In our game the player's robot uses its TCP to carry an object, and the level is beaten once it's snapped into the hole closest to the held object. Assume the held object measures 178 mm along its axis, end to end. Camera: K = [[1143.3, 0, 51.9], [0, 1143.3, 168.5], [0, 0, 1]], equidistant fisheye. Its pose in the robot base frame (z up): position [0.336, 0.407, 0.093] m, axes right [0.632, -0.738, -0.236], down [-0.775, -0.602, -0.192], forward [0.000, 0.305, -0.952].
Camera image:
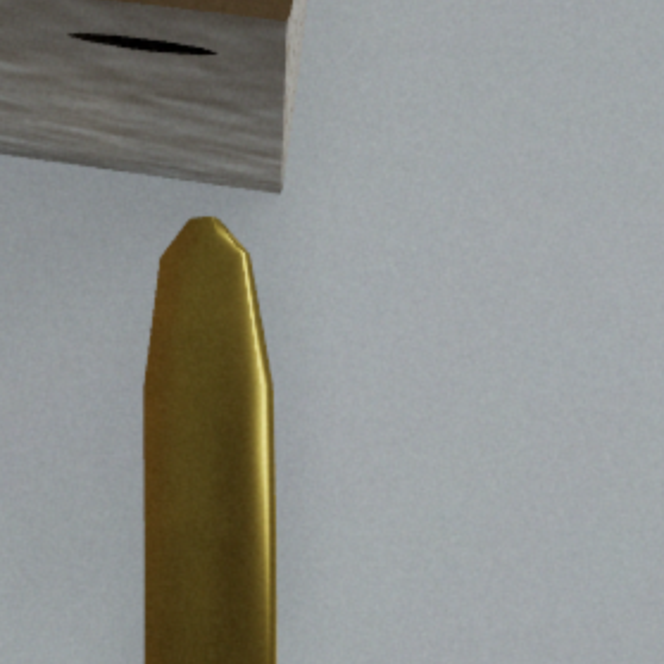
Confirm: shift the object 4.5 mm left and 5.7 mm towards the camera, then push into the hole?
Not yet. Tilt the object's back end 11° left and 2° away from the camera, pivoting on its leading end. Then make that move, and push it straight in.
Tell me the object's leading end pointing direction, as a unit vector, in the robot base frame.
[0.75, 0.66, -0.01]
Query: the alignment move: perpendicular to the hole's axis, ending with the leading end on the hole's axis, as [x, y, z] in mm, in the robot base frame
[-1.8, 3.0, 6.3]
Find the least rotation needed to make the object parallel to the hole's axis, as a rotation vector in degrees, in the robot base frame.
[0, 0, -11]
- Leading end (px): (203, 218)
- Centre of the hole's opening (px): (142, 44)
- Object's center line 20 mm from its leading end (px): (210, 595)
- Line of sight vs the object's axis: 81°
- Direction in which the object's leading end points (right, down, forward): [-0.01, -0.98, 0.21]
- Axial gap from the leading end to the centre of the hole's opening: 7.4 mm
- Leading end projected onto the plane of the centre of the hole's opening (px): (223, 86)
